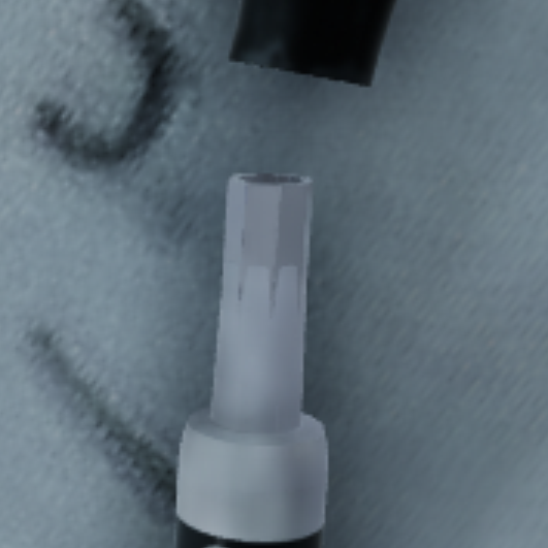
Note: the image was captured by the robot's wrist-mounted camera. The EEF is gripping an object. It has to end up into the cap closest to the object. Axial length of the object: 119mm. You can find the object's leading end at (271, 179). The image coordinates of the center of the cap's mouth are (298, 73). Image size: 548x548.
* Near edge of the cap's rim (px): (298, 73)
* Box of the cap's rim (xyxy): [251, 64, 346, 82]
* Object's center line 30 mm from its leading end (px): (253, 444)
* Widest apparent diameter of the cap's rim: 97 px
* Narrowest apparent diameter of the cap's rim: 1 px
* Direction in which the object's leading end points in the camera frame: [-0.01, -0.96, -0.28]
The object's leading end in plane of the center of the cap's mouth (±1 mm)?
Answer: No
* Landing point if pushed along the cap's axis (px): (297, 73)
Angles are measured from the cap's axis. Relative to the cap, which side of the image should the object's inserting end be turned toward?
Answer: Right
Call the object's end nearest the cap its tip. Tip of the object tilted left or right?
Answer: Left
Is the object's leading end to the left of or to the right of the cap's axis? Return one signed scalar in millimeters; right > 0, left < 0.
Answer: 0
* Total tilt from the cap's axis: 11°
